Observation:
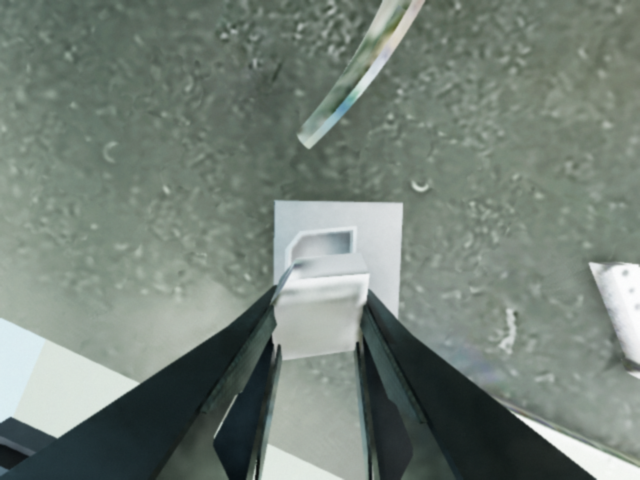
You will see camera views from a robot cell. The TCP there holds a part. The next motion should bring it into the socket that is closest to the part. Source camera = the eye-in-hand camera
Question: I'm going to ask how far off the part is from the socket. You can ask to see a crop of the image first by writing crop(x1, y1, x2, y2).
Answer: crop(210, 170, 430, 390)
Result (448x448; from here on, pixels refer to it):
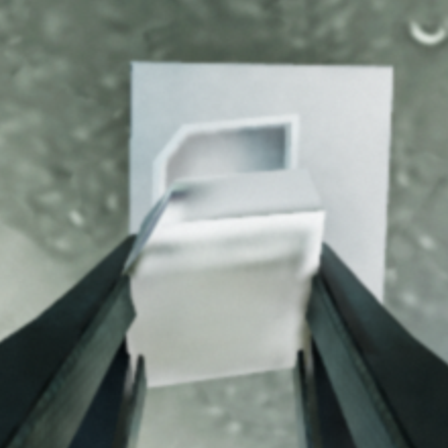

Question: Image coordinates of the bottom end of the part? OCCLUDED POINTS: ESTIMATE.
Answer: (221, 255)

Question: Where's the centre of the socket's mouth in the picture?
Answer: (223, 199)

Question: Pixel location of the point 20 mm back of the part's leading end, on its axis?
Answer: (219, 316)

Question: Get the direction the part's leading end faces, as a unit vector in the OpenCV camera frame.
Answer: [0.02, -0.29, 0.96]

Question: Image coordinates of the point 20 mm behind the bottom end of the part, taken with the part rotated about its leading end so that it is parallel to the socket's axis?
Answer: (220, 292)

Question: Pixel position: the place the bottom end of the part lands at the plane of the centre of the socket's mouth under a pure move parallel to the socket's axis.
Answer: (223, 219)

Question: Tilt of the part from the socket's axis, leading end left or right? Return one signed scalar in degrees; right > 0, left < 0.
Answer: 1

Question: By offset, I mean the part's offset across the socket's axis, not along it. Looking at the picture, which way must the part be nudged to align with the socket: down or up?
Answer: Up

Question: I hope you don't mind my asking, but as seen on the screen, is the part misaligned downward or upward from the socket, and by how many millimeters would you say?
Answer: Downward, 5.7 mm

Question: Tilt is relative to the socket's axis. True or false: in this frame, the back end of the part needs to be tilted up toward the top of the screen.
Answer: True

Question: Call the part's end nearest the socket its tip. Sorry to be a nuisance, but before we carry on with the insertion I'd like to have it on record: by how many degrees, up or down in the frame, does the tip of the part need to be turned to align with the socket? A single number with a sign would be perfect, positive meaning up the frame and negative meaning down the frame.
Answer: -12°
